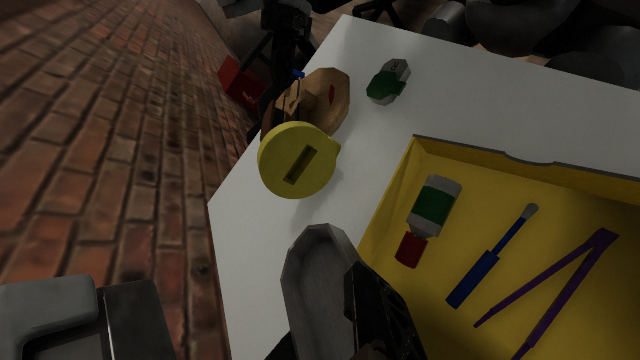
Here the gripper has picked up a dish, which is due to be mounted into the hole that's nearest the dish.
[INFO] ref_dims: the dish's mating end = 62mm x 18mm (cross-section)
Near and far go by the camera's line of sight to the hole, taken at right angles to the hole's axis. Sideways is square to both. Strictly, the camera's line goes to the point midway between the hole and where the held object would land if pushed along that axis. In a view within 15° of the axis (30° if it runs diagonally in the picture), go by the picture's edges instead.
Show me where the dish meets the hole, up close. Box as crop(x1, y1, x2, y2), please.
crop(140, 60, 440, 360)
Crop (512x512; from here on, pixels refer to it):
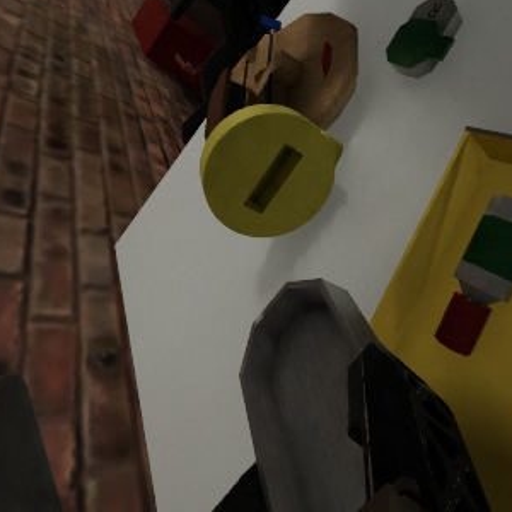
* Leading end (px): (283, 308)
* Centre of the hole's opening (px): (273, 180)
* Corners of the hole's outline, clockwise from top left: (285, 143), (303, 155), (261, 214), (242, 204)
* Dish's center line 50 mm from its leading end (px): (317, 396)
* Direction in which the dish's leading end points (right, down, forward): [-0.32, -0.46, 0.83]
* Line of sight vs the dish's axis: 46 degrees
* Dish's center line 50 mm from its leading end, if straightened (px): (319, 396)
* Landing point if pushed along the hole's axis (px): (232, 186)
